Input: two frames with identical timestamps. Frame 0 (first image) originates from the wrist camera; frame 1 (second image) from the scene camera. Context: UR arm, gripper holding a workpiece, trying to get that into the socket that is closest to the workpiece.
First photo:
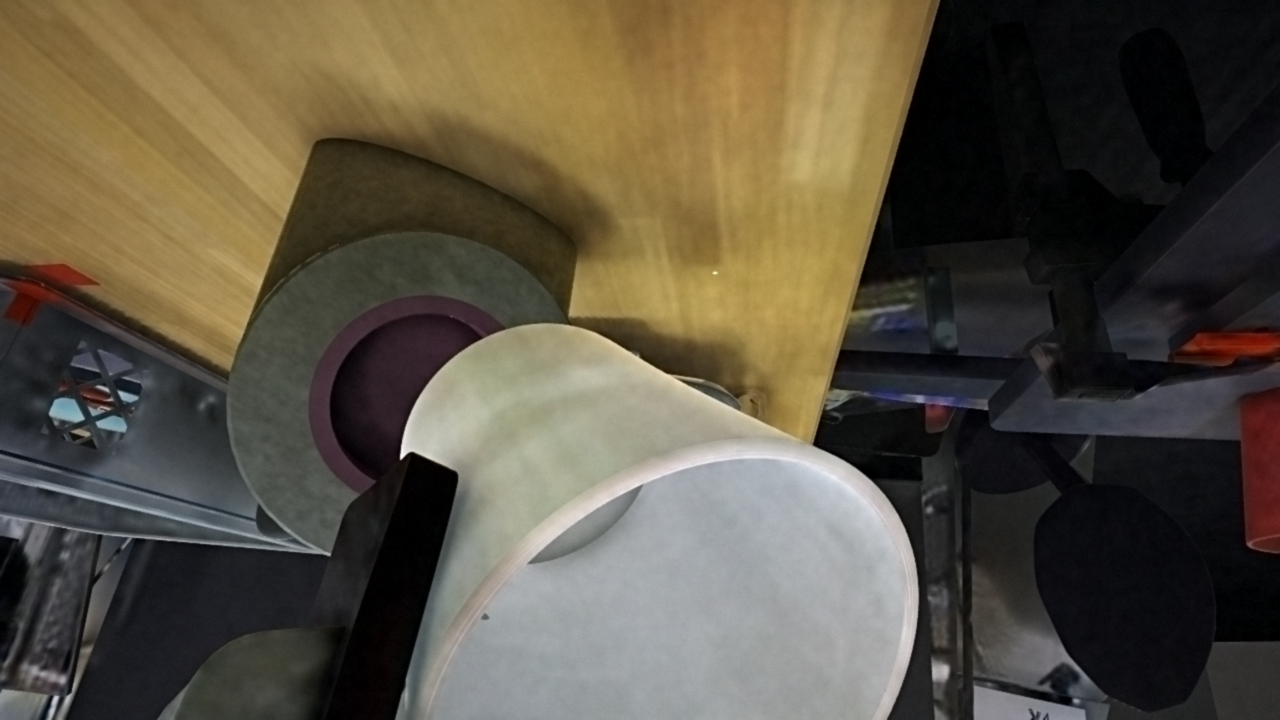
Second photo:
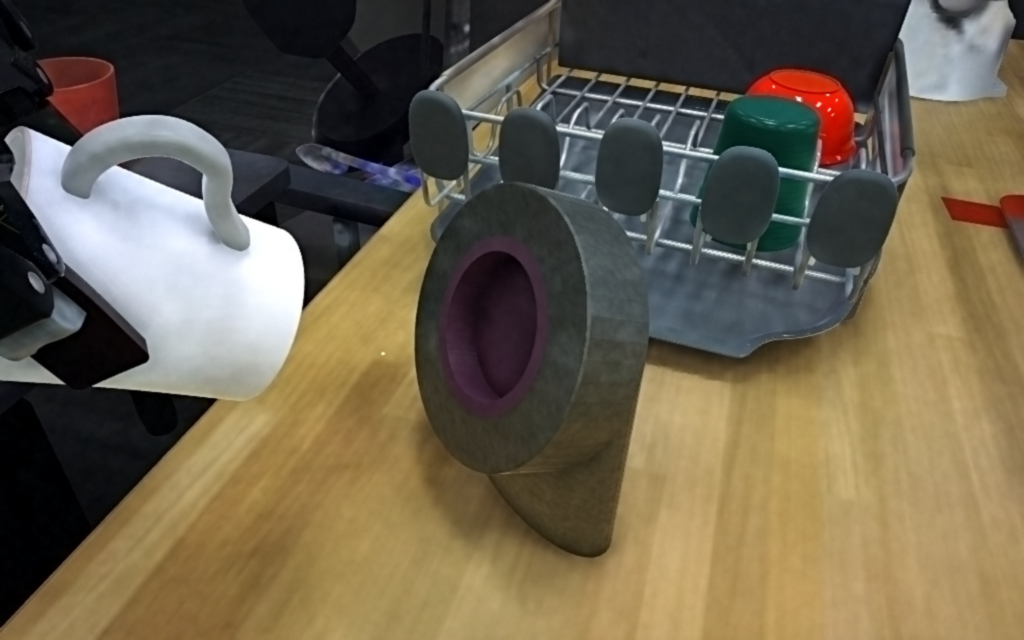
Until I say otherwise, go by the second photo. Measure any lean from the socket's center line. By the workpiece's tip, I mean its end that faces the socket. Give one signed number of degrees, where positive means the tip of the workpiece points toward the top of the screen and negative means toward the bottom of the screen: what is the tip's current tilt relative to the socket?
-7.1
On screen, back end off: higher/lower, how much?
Higher, 7.1°
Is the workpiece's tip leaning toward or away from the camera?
It's leaning away from the camera.
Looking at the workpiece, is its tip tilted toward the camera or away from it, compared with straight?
away
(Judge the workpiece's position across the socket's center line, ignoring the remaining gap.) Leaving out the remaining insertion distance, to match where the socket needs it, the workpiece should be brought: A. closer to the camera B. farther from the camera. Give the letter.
A
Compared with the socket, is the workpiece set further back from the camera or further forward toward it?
Further back
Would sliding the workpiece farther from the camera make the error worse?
Yes
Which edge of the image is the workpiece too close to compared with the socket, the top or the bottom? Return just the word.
bottom
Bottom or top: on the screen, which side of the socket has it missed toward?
bottom
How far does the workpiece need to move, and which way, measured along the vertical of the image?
4.1 mm toward the top
